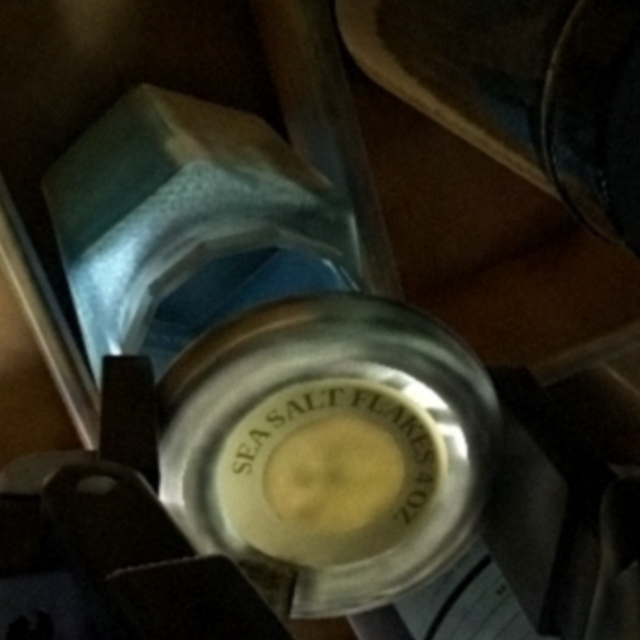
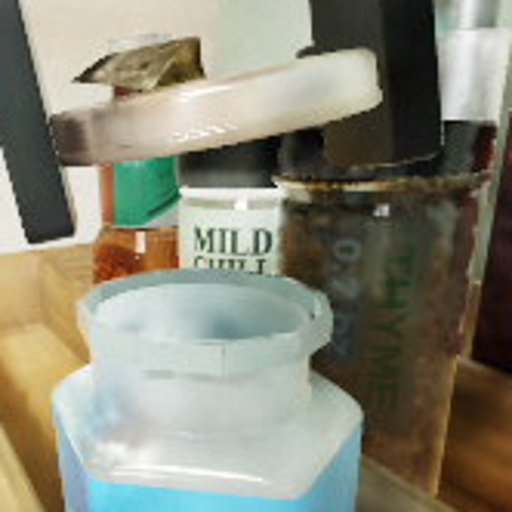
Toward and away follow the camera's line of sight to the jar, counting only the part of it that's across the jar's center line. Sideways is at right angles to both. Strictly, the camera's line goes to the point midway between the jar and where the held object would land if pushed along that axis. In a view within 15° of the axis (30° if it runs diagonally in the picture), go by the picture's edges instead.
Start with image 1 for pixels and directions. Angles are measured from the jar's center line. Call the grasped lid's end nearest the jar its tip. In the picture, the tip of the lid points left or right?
right

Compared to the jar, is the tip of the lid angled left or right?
Right.
